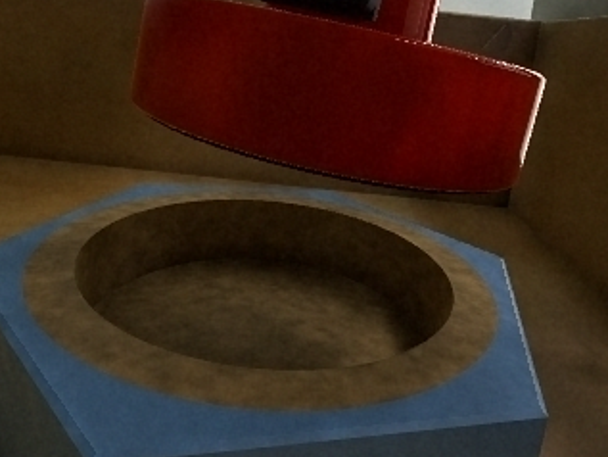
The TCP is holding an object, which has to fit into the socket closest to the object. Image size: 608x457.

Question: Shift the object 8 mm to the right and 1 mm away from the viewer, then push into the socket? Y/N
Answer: No. That move goes the wrong way. Swing the object's rear end 5 degrees to the left, pivoting on its leading end. Shift the object 8 mm to the left and 1 mm away from the viewer. Then push it straight in.

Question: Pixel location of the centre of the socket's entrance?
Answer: x=270, y=256

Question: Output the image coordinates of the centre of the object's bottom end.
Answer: x=322, y=134

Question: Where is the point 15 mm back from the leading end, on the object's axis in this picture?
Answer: x=339, y=60

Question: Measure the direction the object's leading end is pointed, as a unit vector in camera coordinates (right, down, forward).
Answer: [-0.21, 0.96, 0.16]

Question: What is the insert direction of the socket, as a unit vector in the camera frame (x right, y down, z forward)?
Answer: [-0.12, 0.98, 0.17]

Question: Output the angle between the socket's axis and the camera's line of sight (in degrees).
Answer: 66

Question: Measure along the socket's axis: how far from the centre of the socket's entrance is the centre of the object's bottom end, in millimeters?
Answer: 27 mm

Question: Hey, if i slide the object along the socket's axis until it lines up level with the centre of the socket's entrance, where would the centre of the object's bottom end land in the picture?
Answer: x=306, y=262
